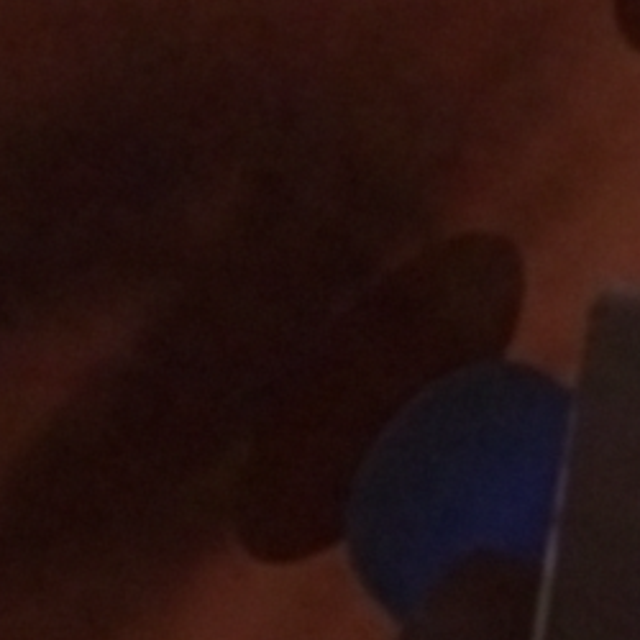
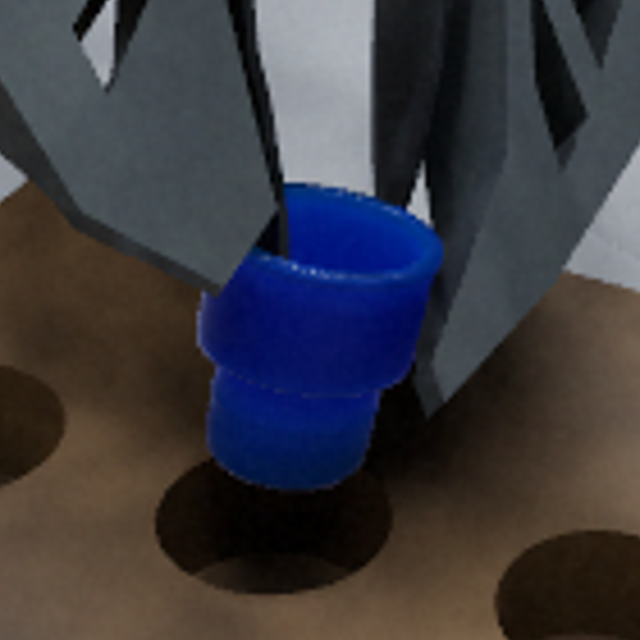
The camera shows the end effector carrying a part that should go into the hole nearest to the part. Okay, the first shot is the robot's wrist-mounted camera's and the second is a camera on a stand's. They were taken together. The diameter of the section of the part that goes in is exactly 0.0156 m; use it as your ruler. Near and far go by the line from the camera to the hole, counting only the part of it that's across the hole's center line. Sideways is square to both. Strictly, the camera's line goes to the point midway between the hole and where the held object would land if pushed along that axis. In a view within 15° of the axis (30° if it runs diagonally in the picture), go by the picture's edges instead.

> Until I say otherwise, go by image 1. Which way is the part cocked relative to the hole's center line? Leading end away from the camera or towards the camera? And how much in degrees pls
11 degrees away

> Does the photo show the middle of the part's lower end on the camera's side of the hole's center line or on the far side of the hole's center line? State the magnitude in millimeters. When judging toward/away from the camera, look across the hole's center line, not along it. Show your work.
Image 1: leading end at [441, 469], hole at [384, 401]
Image 2: leading end at [284, 457], hole at [276, 516]
Let g be the gap along the axis, d the offset away from image 1's camera, and s the offset downward in image 1
s ≈ 0.7 mm
In image 1 it looks 3.6 mm out along the axis: 0.91 g + 0.41 d = 3.6
In image 2 it looks 4.6 mm out along the axis: 0.74 g - 0.55 d + 0.37 s = 4.6
Solving: g = 4.7 mm, d = -1.6 mm
=> 1.6 mm to the camera's side

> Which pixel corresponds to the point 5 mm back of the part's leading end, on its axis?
[522, 535]

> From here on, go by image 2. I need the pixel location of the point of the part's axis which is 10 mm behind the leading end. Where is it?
[307, 343]

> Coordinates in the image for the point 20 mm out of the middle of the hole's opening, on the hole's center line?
[286, 308]

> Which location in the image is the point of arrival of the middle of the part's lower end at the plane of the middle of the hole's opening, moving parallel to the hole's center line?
[281, 502]

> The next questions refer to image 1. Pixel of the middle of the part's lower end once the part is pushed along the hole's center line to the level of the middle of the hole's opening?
[362, 403]

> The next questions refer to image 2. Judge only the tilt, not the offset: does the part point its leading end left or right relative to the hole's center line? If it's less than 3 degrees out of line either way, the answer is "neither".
left

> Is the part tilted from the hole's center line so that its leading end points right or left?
left
